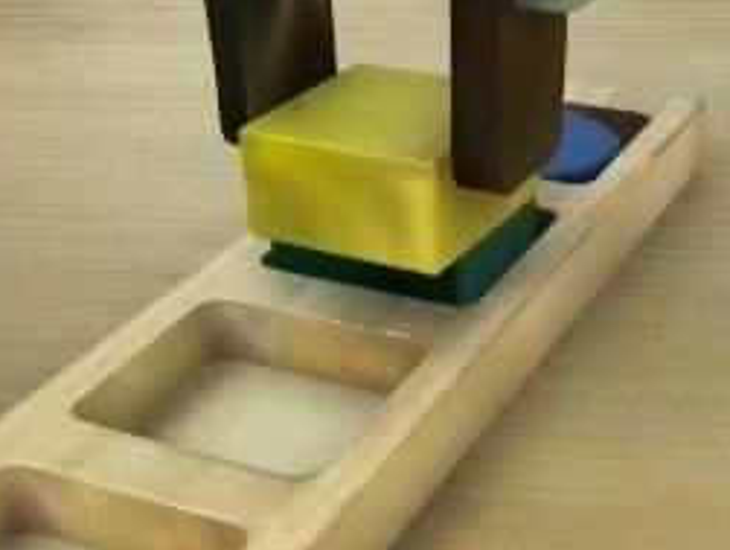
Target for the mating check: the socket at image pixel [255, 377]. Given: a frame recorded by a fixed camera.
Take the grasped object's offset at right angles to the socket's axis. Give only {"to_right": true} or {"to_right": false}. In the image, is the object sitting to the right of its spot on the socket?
{"to_right": true}

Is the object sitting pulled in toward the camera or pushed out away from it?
Pushed out away from the camera, 17.3 mm.

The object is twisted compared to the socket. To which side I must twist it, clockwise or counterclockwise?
Counterclockwise

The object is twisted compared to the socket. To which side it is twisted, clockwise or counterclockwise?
Clockwise

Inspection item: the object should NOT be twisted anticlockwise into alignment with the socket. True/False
False
